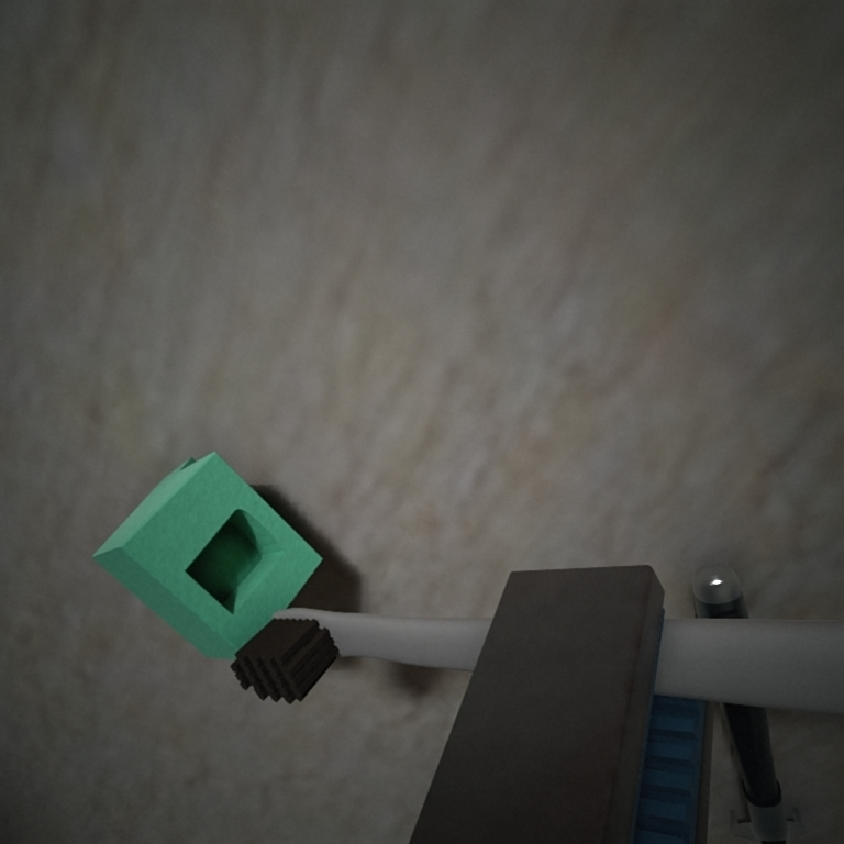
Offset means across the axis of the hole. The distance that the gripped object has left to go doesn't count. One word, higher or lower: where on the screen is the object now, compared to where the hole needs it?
lower
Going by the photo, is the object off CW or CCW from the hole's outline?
It's off 13.9° CW.
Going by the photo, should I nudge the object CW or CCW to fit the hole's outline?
Nudge it 13.9° CCW.
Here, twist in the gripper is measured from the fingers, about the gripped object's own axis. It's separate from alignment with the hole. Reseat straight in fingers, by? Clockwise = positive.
-15.5°
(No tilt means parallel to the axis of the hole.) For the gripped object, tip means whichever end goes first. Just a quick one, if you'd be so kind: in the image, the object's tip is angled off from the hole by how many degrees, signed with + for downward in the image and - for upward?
-2.6°
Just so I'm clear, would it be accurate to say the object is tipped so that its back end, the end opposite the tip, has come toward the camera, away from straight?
No
